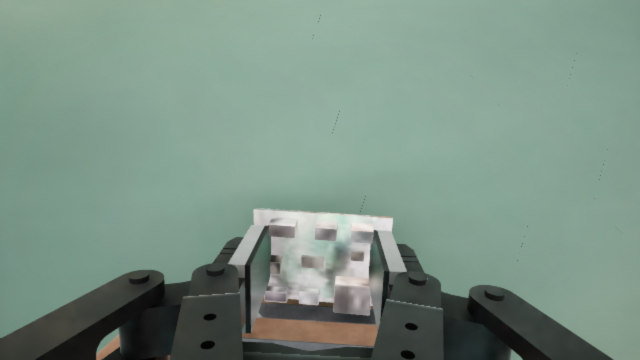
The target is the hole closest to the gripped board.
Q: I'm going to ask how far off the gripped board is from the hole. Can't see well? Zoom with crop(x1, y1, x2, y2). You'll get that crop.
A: crop(230, 100, 490, 360)
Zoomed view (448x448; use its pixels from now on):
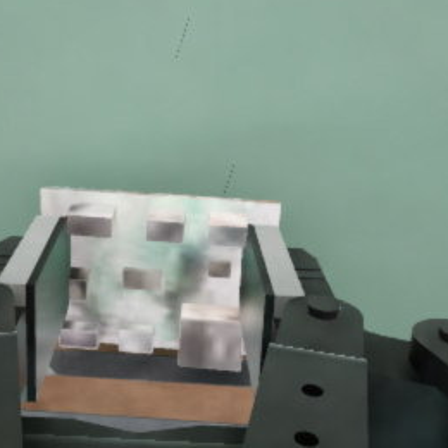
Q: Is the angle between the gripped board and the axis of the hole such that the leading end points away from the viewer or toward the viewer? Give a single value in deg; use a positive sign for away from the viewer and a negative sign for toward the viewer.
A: 10
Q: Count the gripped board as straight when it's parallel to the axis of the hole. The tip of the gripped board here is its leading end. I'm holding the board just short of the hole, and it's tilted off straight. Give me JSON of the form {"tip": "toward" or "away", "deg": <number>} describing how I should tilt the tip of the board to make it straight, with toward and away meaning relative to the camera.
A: {"tip": "toward", "deg": 10}
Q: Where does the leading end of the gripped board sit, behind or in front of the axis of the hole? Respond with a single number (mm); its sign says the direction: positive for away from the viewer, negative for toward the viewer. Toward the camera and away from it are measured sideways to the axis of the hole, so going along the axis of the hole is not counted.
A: 2.4
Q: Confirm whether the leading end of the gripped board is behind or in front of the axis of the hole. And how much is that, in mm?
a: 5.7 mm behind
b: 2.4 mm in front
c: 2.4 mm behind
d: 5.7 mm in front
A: c
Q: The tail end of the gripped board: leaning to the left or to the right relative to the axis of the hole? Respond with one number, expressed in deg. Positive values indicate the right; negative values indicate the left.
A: 1
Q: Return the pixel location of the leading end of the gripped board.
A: (152, 355)
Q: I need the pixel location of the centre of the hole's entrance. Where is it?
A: (153, 367)
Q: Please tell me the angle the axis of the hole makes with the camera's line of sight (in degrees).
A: 64 degrees
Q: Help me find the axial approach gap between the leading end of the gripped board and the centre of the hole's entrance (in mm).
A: 1.9 mm
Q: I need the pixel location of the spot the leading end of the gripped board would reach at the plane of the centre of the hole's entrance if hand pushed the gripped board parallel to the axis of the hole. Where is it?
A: (152, 362)
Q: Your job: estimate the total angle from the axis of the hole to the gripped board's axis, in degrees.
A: 10 degrees
